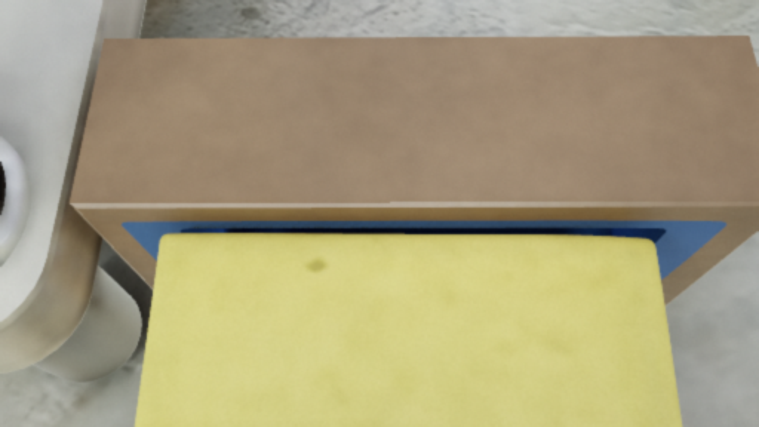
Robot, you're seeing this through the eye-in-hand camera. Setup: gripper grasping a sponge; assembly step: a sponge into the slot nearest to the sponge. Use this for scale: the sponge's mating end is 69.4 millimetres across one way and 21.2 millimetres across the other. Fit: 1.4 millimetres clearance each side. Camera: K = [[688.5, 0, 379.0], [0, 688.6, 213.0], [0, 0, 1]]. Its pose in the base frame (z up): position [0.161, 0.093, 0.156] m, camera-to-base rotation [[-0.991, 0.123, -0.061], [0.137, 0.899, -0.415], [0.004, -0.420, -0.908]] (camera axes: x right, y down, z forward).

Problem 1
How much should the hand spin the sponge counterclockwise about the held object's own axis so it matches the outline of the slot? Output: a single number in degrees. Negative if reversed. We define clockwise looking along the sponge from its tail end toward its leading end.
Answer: 0
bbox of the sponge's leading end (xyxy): [160, 230, 655, 278]

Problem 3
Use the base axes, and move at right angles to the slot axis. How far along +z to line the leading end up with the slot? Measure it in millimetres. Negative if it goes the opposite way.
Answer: -6.0
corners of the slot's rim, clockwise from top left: (179, 228), (670, 227), (619, 281), (215, 282)
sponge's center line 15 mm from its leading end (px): (405, 354)
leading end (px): (404, 256)

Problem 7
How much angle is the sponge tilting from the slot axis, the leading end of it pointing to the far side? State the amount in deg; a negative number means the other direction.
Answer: -1
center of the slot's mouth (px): (419, 257)

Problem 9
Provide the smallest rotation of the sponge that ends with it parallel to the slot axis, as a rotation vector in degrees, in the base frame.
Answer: [1, 0, 0]
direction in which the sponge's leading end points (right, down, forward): [0.01, -0.92, 0.40]
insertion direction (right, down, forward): [0.00, -0.91, 0.42]

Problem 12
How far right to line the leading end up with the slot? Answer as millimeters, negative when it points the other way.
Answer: 2.4
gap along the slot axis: 2.1 mm
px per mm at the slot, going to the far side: 2.2

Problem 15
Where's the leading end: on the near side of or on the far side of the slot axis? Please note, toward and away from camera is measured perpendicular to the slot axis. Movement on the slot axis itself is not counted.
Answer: near side
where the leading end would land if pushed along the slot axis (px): (404, 243)
